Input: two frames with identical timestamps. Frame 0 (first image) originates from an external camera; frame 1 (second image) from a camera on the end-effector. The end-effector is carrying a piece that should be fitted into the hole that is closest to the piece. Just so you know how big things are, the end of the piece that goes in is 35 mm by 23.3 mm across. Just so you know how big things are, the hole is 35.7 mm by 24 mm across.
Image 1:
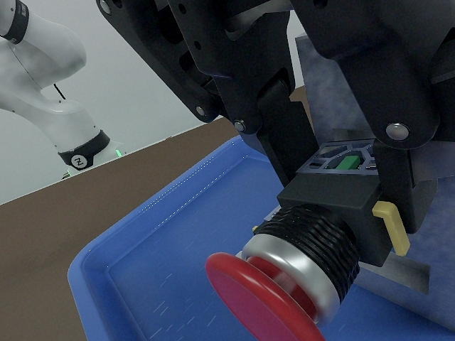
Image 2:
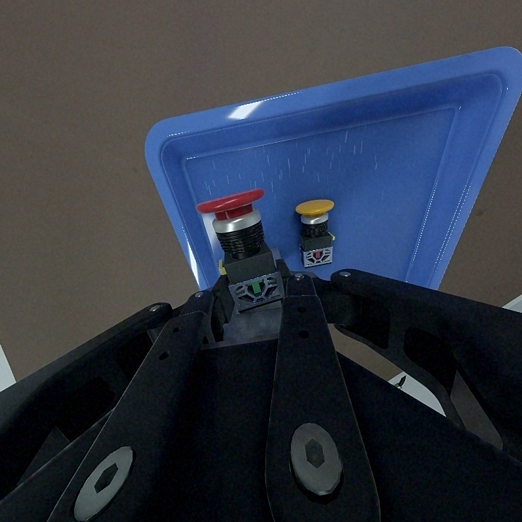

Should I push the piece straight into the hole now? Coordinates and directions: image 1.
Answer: Not yet. Roll the piece 10° clockwise, as seen from its rear end. Move the piece 0.6 mm to the right and 2.6 mm nearer to the camera. Then slide it straight in.
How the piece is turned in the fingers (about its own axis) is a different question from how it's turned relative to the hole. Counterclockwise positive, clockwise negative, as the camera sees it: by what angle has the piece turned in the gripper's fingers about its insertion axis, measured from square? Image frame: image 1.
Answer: 8°
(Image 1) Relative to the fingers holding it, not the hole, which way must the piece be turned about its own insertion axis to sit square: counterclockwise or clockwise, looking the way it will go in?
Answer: Clockwise
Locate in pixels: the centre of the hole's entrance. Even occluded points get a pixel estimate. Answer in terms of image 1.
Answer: [379, 157]
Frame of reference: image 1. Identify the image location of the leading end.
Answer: [374, 161]
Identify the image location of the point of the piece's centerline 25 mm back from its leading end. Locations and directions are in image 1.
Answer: [346, 199]
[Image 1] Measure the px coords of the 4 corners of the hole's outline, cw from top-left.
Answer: [332, 127], [437, 133], [434, 190], [339, 173]
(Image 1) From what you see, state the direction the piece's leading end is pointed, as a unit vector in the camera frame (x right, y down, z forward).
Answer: [0.67, -0.56, 0.49]
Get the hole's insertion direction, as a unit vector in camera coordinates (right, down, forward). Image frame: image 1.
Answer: [0.67, -0.58, 0.47]
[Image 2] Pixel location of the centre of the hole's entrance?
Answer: [257, 299]
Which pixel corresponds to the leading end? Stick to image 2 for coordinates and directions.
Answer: [259, 297]
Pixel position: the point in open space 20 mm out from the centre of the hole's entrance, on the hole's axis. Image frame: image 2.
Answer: [251, 278]
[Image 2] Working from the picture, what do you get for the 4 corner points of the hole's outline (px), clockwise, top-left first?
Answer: [237, 294], [278, 286], [281, 306], [233, 314]
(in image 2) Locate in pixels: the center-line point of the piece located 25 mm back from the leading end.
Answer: [251, 271]
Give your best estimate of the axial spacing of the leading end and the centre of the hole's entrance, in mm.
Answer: 0.5 mm
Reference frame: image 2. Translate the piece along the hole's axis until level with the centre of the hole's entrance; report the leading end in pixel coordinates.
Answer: [259, 297]
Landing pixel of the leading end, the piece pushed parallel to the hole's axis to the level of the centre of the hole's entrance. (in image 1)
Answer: [375, 160]
